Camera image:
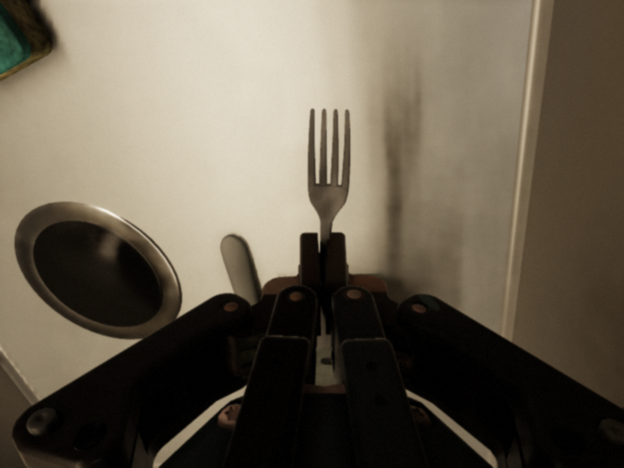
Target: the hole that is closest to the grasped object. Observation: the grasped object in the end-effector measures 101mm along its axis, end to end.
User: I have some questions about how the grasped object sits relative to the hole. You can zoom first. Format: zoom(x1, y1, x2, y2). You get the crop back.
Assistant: zoom(270, 310, 370, 410)
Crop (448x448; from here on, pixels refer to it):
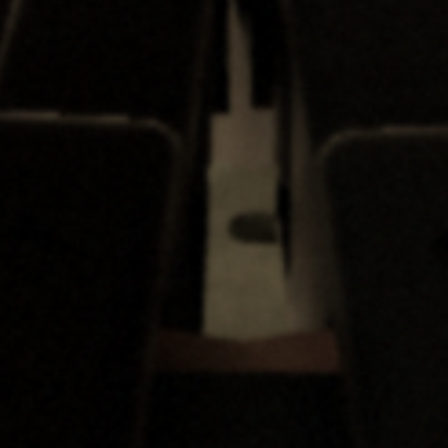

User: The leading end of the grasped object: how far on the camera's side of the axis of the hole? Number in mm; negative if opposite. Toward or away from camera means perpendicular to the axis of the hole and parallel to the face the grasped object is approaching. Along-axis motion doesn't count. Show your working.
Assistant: Leading end at (243, 164), hole at (265, 228)
Gap along the axis ≈ 12.2 mm
Pushed straight in, it lands at (260, 250)
Its miss has a component of 20.9 px toward the camera
Scale that way ≈ 7.68 px/mm
Offset = 20.9 / 7.68 = 2.7 mm
Answer: 2.7

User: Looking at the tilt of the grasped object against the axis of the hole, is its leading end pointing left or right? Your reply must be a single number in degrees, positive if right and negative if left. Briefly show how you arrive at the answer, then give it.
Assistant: Leading end at (243, 164)
10 mm back along its center line: (244, 83)
If it were straight, that would be at (228, 88)
The difference has a component of 17.5 px right
At about 10.59 px/mm, that's 17.5 / 10.59 = 1.7 mm
Its tail end leans asin(1.7 / 10) = 10° that way, so its leading end points left
Answer: -10
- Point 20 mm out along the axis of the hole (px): (237, 83)
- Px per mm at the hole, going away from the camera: 7.6
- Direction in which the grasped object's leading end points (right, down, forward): [0.00, 0.89, 0.46]
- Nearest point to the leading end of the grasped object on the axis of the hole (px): (248, 142)
